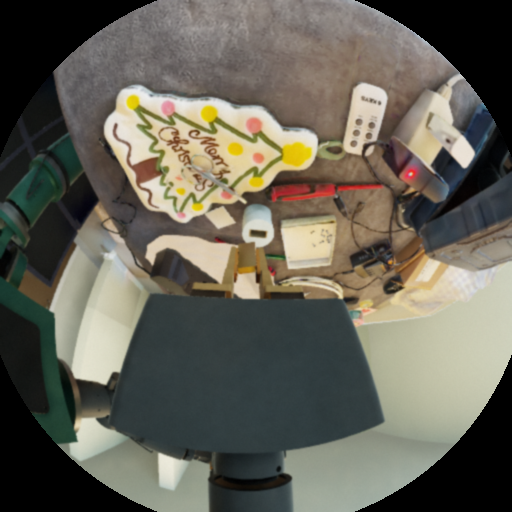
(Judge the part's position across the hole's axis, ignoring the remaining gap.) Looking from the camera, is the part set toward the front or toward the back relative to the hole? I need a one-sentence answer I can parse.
It is set toward the front.

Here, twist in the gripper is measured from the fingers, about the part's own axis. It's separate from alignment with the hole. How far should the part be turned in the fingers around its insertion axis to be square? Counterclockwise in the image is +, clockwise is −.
-11°

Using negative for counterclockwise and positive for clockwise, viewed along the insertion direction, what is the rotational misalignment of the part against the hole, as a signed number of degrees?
-14°

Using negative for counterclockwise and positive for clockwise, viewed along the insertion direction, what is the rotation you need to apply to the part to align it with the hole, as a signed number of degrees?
+14°

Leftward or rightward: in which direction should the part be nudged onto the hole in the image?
Rightward

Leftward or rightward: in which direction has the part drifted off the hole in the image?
Leftward
